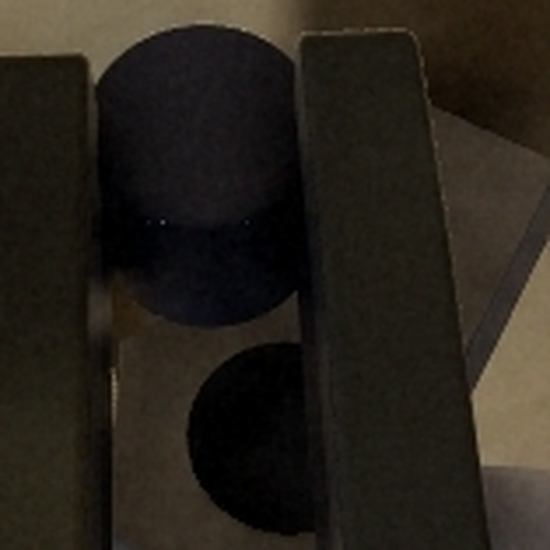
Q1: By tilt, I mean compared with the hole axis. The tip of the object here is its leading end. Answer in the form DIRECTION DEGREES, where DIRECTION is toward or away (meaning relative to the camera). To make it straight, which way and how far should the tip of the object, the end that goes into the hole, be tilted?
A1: toward 5
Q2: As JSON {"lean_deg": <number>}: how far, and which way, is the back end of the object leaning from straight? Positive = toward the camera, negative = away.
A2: {"lean_deg": 5}
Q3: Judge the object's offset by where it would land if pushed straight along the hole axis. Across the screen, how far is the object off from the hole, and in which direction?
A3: 4.9 mm to the left
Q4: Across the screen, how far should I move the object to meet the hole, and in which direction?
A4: 4.9 mm to the right
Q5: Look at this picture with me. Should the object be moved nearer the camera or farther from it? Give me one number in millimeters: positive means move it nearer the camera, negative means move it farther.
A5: +3.1 mm
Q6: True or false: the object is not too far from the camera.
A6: False
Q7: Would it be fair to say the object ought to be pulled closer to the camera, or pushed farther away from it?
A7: pulled
